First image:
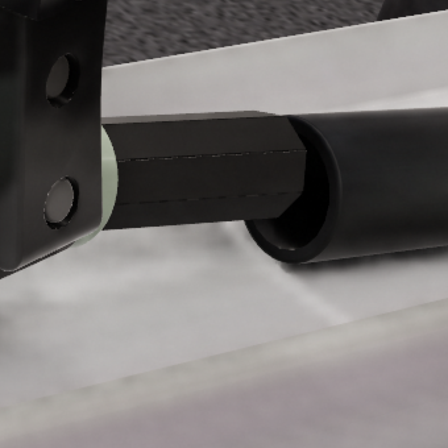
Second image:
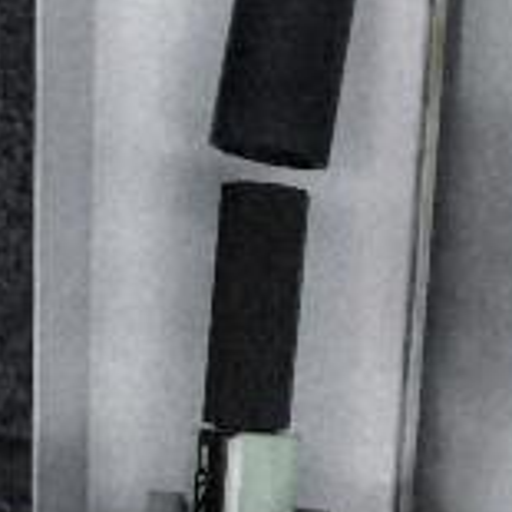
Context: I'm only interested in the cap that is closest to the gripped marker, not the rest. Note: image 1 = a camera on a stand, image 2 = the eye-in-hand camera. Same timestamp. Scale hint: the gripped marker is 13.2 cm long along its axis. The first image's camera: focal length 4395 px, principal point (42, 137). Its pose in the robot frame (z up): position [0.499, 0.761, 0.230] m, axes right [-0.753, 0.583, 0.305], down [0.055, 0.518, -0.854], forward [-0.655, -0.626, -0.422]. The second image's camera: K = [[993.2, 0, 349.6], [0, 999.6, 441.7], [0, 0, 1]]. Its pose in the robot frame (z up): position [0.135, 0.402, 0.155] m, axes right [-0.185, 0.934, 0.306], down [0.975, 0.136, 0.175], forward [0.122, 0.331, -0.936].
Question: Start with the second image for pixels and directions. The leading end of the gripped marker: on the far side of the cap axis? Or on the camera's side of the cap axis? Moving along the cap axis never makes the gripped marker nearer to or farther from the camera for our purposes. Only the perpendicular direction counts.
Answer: Camera's side

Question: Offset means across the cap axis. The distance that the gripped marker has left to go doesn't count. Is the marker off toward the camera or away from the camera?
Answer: toward the camera

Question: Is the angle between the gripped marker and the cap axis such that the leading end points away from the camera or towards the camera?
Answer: Away

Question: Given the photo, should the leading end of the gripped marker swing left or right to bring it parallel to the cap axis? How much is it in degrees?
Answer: 5.1° right

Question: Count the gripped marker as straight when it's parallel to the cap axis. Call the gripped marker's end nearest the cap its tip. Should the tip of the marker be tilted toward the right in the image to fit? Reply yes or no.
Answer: yes

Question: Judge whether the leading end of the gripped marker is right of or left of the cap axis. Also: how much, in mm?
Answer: 0.6 mm right

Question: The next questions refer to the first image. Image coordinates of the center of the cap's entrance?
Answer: (286, 189)

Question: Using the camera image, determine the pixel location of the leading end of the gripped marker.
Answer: (265, 164)

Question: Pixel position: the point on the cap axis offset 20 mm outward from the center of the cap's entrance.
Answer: (170, 199)

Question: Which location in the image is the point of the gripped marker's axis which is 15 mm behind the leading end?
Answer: (186, 168)

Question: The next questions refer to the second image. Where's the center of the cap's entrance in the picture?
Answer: (268, 156)

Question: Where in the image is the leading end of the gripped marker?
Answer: (266, 189)

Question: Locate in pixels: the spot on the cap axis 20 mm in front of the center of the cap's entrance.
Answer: (245, 285)

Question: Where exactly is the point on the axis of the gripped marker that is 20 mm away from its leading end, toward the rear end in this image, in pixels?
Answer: (255, 321)

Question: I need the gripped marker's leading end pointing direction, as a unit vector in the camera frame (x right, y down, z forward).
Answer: [0.09, -0.99, -0.08]

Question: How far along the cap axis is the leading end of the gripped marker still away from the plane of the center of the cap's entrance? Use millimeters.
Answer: 5.3 mm

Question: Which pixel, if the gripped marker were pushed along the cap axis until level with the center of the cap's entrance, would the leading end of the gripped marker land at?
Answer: (272, 154)

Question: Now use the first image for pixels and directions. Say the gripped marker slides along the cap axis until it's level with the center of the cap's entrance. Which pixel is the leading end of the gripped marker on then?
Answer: (295, 161)

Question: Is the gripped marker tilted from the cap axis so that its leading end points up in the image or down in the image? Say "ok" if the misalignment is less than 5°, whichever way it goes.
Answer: ok

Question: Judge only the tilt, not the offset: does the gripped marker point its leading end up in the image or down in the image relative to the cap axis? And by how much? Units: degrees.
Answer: 0.8° down
